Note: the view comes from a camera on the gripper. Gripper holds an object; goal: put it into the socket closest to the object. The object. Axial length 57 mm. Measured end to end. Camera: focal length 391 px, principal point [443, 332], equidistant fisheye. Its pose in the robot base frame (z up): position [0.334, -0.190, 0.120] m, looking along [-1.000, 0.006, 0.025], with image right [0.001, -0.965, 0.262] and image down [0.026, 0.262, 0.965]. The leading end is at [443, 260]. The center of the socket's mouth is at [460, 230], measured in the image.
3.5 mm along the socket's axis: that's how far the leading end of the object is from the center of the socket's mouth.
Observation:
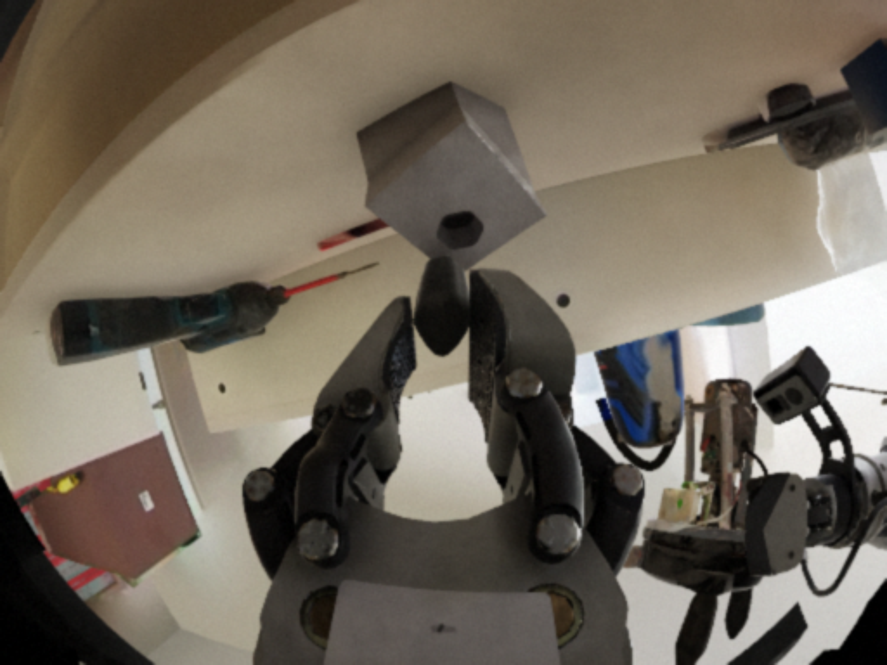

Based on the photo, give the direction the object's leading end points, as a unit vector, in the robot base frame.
[-0.80, -0.17, -0.58]
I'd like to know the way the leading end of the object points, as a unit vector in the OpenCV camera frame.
[0.01, -0.62, 0.78]
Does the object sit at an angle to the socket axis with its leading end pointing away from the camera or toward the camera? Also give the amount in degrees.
Away, 12°
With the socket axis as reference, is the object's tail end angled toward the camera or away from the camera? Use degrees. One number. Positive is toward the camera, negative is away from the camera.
12
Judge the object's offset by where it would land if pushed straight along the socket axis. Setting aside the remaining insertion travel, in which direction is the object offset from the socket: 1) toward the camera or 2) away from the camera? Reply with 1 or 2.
2
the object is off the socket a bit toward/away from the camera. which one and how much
away, 11 mm
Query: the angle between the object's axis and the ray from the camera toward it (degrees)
28°
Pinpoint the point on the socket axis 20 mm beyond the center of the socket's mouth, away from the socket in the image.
[466, 261]
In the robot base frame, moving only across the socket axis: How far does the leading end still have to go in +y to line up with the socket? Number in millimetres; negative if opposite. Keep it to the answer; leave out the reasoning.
-9
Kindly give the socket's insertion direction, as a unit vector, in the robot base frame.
[-0.67, -0.11, -0.74]
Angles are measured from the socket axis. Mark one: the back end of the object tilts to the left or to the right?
left
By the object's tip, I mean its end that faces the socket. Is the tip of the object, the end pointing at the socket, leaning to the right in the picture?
Yes
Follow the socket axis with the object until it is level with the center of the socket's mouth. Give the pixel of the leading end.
[442, 255]
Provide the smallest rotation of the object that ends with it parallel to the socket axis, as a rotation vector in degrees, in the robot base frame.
[3, -12, -1]
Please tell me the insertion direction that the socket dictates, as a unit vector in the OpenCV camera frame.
[-0.09, -0.76, 0.65]
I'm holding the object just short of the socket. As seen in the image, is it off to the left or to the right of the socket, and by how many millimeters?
To the left, 9 mm
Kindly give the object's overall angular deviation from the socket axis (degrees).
12°
